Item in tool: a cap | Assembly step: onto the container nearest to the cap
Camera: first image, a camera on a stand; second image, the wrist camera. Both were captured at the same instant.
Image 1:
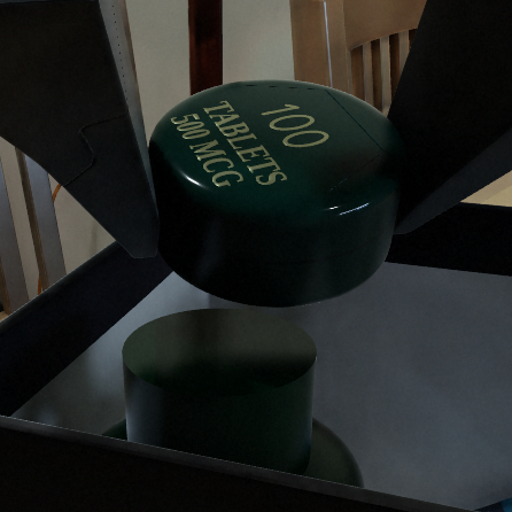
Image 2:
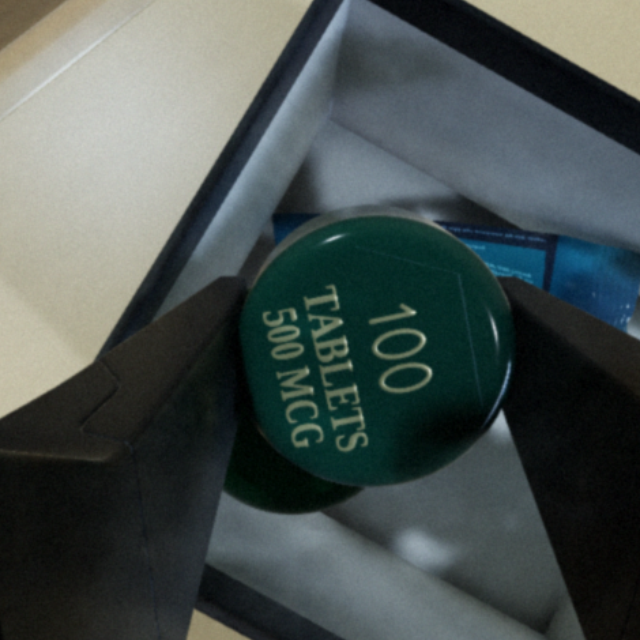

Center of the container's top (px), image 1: [219, 348]
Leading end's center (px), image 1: [271, 231]
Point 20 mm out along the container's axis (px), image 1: [219, 227]
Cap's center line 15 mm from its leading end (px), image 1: [277, 153]
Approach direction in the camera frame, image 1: [0.00, 0.86, 0.50]
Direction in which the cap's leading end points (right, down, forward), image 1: [-0.01, 0.68, 0.74]
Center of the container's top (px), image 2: [297, 407]
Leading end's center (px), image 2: [368, 323]
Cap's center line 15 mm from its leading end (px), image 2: [376, 354]
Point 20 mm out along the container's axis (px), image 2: [299, 422]
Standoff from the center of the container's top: 13.6 mm
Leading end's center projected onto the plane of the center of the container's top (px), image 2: [360, 324]
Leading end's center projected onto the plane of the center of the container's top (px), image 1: [269, 306]
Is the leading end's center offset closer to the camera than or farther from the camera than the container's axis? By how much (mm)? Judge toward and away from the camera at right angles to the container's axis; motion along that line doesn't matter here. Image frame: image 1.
Farther, 16.8 mm
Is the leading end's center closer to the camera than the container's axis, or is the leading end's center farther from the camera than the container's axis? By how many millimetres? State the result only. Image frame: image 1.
Farther, 16.8 mm
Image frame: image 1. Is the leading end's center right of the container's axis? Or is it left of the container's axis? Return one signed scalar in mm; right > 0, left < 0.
8.3
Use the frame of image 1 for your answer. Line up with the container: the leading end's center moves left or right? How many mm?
Left, 8.3 mm
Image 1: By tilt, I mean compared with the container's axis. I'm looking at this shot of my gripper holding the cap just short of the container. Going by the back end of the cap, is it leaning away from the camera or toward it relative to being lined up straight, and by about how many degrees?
Toward the camera, 17°
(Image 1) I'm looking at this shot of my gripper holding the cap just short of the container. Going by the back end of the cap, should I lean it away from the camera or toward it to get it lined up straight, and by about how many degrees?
Away from the camera, 17°
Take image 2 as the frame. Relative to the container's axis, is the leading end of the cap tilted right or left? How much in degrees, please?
Right, 2°
